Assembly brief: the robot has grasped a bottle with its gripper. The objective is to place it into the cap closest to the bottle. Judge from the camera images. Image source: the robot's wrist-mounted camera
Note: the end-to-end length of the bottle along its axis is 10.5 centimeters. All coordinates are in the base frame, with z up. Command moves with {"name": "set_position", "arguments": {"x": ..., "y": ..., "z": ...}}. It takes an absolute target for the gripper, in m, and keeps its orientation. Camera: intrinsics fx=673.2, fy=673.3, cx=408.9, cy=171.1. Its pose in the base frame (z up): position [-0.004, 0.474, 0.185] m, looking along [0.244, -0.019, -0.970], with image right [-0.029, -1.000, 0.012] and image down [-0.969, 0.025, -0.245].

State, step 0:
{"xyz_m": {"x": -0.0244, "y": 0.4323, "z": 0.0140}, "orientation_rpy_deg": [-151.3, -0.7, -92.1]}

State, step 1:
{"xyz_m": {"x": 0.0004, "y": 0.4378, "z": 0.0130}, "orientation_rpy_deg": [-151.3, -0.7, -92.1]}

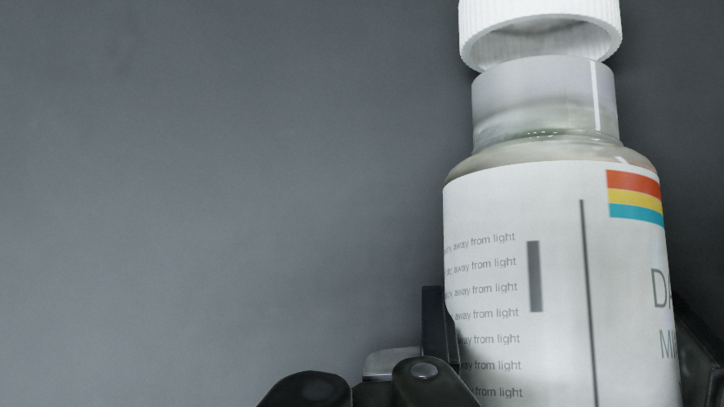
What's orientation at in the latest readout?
[-151.3, -0.7, -92.1]
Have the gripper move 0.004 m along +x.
{"name": "set_position", "arguments": {"x": 0.0044, "y": 0.4378, "z": 0.0130}}
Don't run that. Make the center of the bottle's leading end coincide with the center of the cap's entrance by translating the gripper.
{"name": "set_position", "arguments": {"x": 0.0090, "y": 0.4379, "z": 0.0147}}
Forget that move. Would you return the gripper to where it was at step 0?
{"name": "set_position", "arguments": {"x": -0.0244, "y": 0.4323, "z": 0.0140}}
